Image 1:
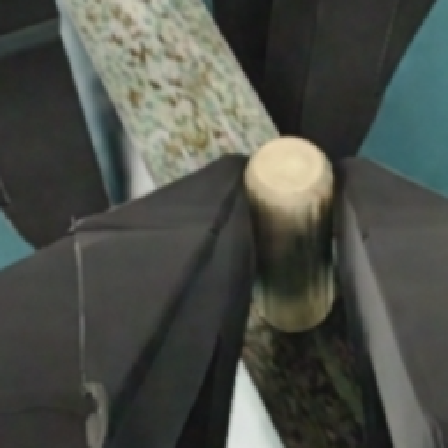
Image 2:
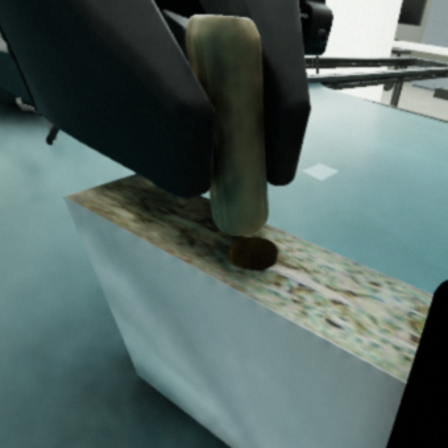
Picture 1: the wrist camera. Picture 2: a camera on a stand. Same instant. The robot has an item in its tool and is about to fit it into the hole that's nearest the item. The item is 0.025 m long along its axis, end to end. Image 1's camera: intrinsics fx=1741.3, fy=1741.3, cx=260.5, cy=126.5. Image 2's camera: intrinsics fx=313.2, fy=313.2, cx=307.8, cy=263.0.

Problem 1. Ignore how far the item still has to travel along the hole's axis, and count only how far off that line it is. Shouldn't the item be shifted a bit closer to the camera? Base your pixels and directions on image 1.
No

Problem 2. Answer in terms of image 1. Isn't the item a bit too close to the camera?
Yes

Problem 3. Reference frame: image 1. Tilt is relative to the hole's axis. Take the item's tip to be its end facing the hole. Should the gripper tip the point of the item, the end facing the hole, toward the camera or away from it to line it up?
Toward the camera
